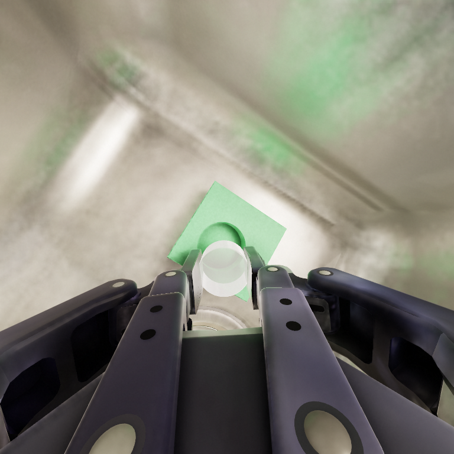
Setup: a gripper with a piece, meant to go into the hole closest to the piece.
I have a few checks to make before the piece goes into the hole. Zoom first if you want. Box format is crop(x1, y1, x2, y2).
crop(160, 200, 300, 340)
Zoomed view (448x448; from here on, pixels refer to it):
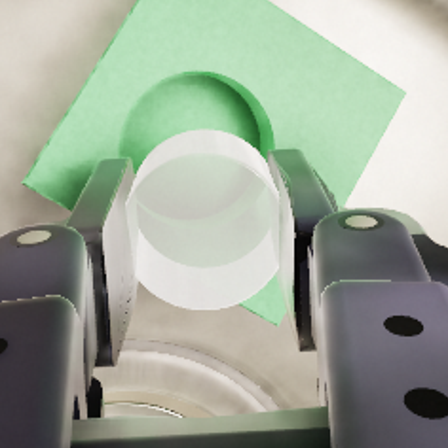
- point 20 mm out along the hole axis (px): (219, 158)
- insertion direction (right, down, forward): [-0.21, 0.02, 0.98]
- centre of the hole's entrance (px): (198, 149)
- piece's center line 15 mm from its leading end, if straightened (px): (221, 212)
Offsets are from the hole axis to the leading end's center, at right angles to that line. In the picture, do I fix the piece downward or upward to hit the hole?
Fix it upward in the picture.
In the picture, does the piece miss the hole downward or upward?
It misses downward in the picture.
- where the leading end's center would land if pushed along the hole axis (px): (200, 196)
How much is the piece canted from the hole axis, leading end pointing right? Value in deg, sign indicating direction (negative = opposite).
11.2
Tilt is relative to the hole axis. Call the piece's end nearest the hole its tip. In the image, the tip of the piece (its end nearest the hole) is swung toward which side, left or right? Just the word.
right
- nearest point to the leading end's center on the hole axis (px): (203, 151)
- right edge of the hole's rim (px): (274, 148)
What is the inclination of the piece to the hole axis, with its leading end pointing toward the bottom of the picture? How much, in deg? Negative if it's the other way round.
-10.6
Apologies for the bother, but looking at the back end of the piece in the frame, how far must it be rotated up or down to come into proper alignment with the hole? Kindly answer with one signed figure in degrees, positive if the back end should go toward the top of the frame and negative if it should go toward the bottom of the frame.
+10.6°
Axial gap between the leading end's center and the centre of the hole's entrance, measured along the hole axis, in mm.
Hard to tell from nearly end-on: about 0 to 14 mm. A look from the side would help.
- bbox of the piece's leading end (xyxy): [132, 129, 276, 267]
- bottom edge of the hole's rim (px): (198, 229)
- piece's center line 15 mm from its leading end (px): (204, 228)
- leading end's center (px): (204, 199)
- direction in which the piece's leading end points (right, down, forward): [-0.01, -0.16, 0.99]
